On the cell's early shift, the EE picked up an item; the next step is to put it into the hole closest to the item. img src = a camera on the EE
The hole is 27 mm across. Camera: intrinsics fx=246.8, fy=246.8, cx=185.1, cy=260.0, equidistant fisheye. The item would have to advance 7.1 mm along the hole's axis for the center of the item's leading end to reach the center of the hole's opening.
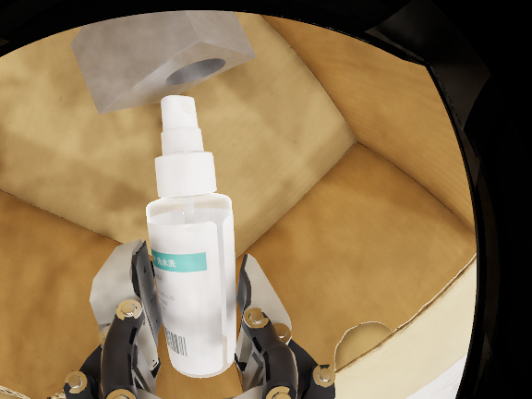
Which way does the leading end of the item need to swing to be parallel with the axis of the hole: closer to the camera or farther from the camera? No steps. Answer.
Closer
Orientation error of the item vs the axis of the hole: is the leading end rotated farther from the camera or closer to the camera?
Farther
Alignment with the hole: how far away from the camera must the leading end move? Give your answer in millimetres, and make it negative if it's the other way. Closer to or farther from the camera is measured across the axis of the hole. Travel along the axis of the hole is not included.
-6.3
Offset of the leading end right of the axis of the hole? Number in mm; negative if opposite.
-12.0
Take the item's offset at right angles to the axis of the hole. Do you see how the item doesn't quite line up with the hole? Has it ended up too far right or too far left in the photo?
It's ended up too far left.
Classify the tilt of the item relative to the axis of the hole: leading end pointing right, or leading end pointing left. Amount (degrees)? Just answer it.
15 degrees right
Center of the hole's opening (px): [195, 72]
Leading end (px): [177, 98]
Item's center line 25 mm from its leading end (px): [182, 150]
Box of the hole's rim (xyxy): [165, 58, 226, 85]
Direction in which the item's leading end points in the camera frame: [-0.10, -0.93, -0.34]
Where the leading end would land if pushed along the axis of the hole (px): [171, 85]
